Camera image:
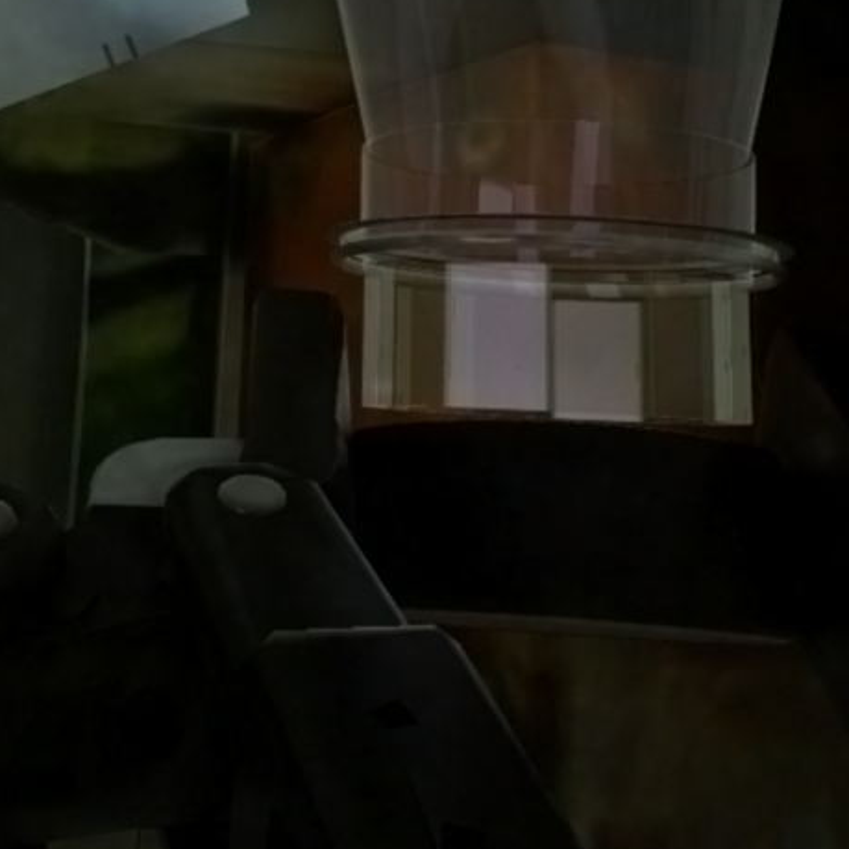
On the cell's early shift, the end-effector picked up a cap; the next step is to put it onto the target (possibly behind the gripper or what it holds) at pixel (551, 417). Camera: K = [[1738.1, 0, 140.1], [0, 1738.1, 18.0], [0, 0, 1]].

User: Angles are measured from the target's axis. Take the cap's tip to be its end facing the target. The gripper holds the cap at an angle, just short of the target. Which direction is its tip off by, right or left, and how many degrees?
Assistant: Left, 2 degrees
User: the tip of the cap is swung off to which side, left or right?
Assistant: left
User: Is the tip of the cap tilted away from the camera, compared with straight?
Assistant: Yes
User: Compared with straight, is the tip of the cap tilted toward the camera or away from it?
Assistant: The tip is tilted 6° away from the camera.
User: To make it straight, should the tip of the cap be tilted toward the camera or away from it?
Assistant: The tip should be tilted 6° toward the camera.
